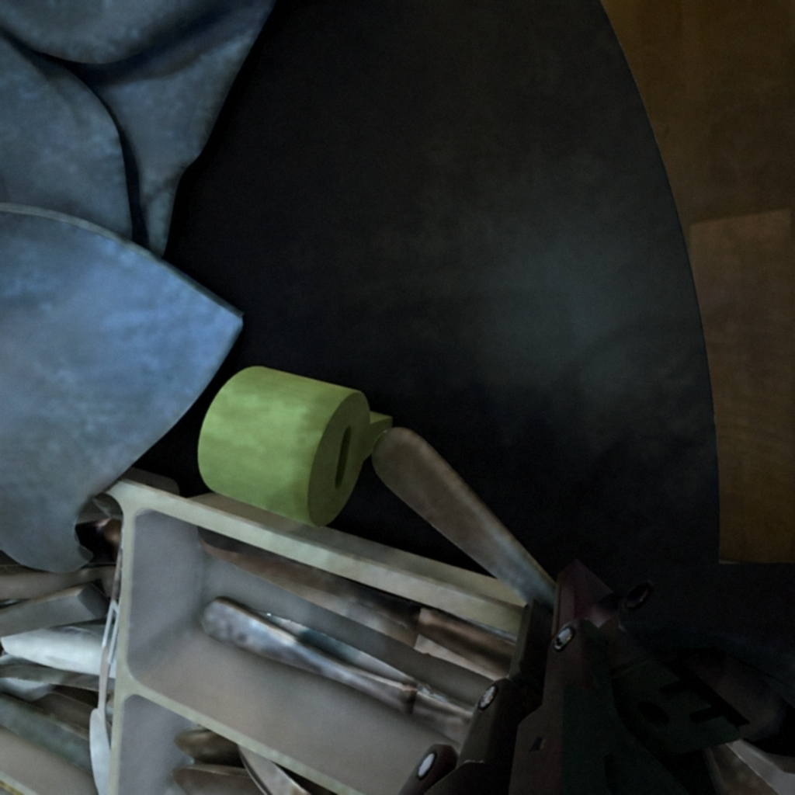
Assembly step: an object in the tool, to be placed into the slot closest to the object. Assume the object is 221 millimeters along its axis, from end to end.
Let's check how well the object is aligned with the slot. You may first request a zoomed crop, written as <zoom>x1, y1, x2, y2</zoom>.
<zoom>310, 290, 630, 610</zoom>
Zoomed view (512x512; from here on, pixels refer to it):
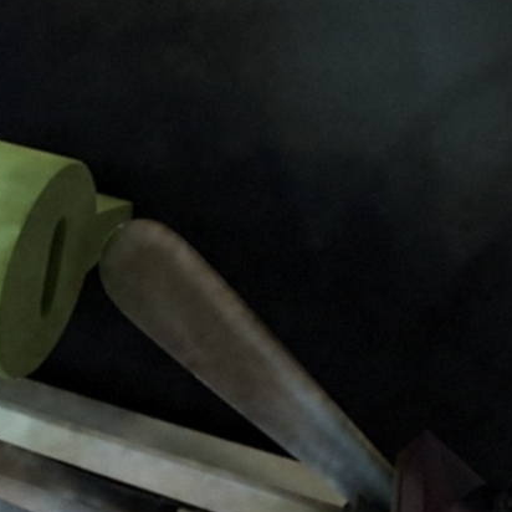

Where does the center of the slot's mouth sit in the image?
[53, 269]

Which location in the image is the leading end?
[109, 234]

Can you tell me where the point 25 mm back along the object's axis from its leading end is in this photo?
[196, 318]

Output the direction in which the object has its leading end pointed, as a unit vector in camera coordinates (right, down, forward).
[-0.71, -0.65, 0.27]

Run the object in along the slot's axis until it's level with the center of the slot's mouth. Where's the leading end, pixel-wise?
[73, 225]

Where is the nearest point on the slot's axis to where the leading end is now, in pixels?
[89, 280]

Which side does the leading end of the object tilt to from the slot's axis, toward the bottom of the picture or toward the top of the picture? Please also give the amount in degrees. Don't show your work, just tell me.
27° up

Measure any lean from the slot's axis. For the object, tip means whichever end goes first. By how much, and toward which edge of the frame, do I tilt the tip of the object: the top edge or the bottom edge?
27° toward the bottom edge

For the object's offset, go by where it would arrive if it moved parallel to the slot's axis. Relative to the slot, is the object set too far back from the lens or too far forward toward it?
Too far back from the lens, 4 mm.

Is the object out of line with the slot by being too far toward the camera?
No
